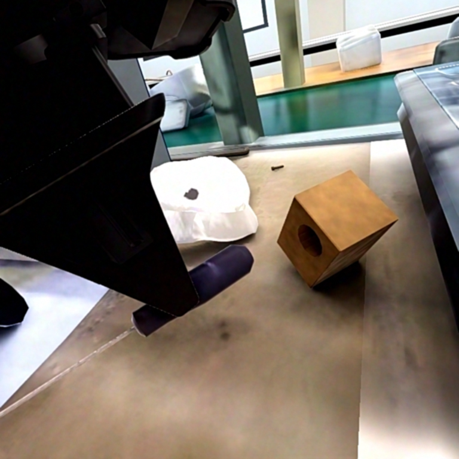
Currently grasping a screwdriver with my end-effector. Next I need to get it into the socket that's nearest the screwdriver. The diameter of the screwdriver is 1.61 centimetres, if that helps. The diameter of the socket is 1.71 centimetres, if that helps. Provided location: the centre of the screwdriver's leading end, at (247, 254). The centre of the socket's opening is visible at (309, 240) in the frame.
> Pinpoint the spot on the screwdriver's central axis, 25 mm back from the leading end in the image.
(202, 283)
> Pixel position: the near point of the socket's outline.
(318, 236)
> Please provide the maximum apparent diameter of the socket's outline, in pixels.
37 px
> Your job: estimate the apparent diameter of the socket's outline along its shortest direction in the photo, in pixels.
18 px
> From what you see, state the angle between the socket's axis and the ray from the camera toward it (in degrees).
60.6°
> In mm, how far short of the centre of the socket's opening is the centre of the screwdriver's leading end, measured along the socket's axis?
27.8 mm
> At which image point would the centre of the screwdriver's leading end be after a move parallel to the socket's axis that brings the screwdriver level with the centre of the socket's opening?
(295, 230)
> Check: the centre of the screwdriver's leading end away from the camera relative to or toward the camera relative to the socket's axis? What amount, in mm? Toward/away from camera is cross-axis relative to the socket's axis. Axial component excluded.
away, 6.8 mm
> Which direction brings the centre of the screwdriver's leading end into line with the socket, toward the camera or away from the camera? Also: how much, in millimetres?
toward, 6.8 mm
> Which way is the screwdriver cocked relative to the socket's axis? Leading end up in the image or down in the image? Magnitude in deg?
up, 6.2°
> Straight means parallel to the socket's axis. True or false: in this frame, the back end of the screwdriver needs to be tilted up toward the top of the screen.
True
